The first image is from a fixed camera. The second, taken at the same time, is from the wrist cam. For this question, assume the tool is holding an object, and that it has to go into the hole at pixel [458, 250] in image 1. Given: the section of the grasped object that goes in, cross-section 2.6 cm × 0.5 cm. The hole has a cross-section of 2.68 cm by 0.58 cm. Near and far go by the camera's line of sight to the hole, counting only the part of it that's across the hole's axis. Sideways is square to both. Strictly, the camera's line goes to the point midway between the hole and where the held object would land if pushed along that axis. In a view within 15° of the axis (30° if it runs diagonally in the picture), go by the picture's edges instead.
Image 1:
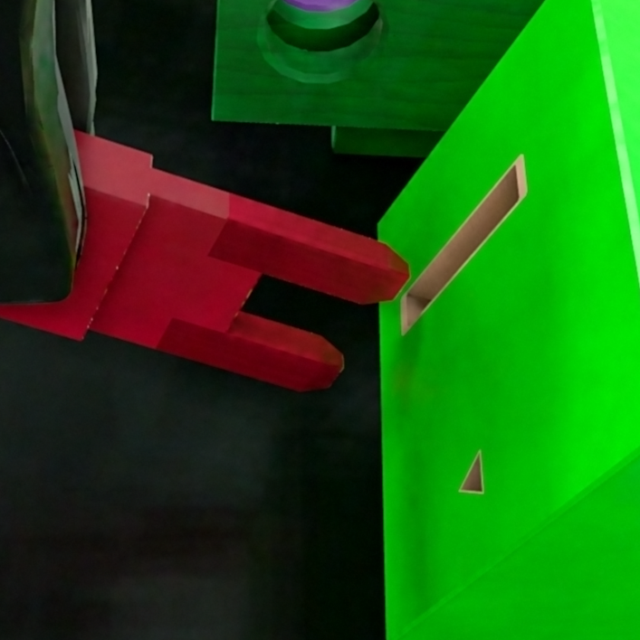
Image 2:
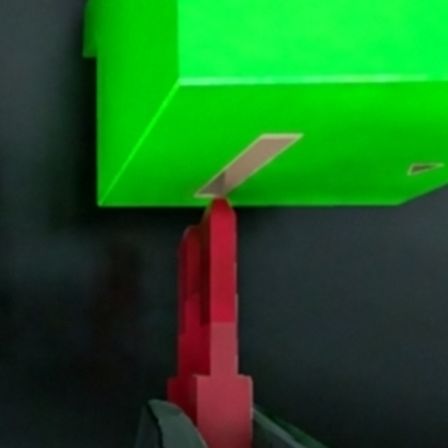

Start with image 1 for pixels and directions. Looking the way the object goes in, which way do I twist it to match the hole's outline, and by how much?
Clockwise, 6.6°
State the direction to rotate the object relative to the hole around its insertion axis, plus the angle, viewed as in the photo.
clockwise, 6.6°
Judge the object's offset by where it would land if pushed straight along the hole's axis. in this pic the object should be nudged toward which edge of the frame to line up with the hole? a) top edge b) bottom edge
a
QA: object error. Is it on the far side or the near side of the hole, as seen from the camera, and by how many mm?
Far side, 13 mm
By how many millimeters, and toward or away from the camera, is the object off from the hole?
13 mm away from the camera.
